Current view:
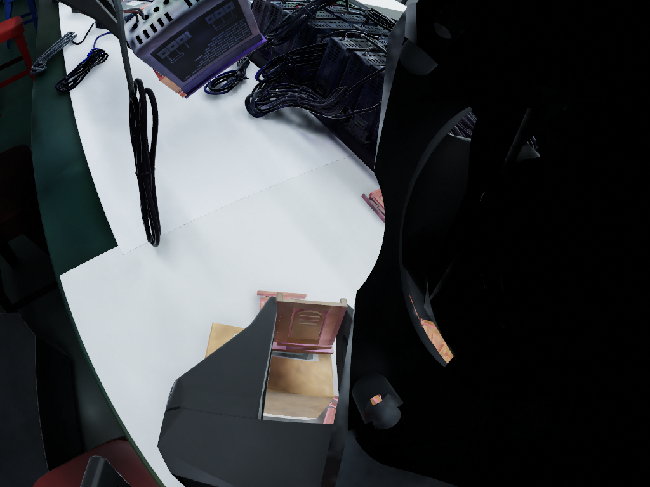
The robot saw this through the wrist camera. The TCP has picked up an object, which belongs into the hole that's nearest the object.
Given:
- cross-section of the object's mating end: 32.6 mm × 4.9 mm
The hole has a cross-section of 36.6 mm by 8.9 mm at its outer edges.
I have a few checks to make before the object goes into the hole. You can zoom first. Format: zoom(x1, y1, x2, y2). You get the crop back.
zoom(190, 270, 380, 460)
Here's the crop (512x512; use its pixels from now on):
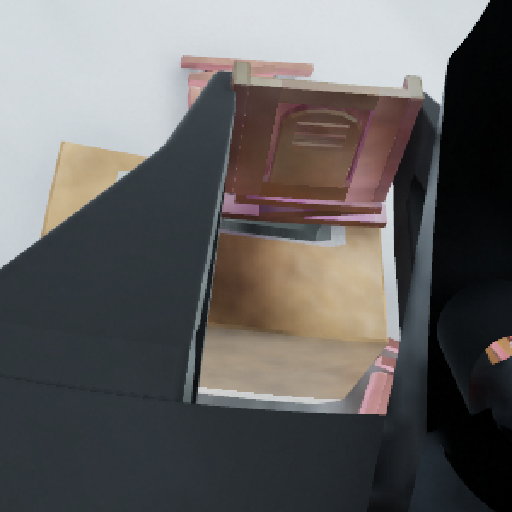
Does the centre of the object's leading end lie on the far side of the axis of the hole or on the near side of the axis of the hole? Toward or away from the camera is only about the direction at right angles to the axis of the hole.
Far side
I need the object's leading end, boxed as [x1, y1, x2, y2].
[203, 198, 385, 228]
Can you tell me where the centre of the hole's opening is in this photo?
(231, 209)
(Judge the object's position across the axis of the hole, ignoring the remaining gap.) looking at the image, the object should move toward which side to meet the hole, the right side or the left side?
the left side
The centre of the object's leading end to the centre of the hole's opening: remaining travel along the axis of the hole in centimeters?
0.20 cm
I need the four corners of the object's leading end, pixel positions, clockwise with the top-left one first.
(204, 198), (383, 209), (385, 228), (203, 217)
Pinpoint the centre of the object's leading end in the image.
(295, 214)
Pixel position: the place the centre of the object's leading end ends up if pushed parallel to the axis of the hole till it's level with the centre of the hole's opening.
(292, 220)
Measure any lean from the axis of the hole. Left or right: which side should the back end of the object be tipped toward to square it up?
Right
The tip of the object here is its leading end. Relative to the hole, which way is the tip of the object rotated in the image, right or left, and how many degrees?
Right, 5 degrees
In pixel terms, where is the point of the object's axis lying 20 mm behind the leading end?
(312, 146)
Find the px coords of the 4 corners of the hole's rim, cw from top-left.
(132, 172), (330, 202), (331, 243), (126, 214)
